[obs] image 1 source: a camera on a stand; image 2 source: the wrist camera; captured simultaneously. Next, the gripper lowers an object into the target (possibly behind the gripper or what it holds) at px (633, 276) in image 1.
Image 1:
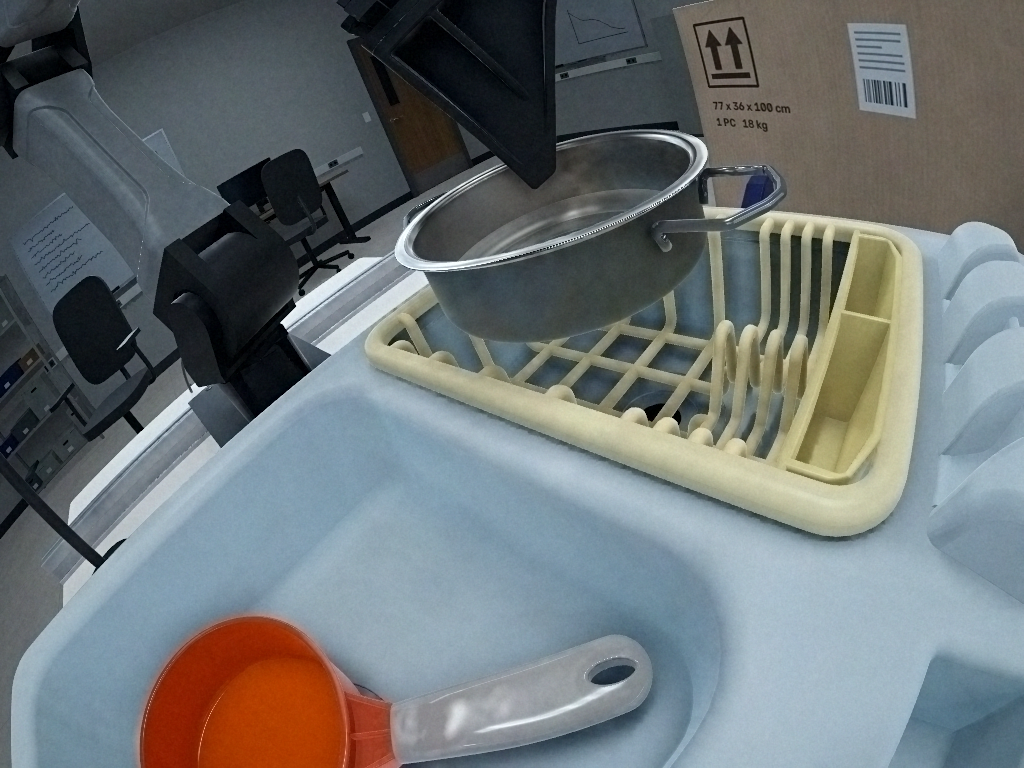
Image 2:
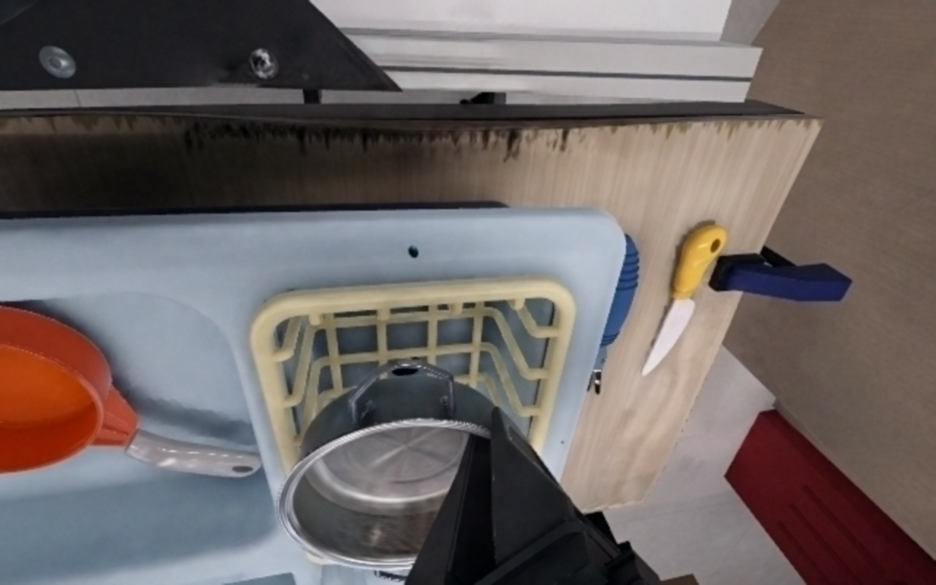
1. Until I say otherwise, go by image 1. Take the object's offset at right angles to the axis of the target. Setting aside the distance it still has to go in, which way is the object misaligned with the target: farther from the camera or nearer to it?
Farther
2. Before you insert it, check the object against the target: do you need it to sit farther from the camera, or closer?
Closer
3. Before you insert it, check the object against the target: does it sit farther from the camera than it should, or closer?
Farther
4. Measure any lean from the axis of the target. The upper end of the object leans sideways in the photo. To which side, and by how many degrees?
Left, 2.3°
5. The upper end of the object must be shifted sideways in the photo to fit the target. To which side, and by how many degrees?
Right, 2.3°
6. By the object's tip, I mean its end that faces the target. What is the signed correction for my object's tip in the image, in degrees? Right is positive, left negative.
-2.3°
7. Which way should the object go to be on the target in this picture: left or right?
right
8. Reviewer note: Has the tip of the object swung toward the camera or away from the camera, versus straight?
The tip has swung 3.2° away from the camera.
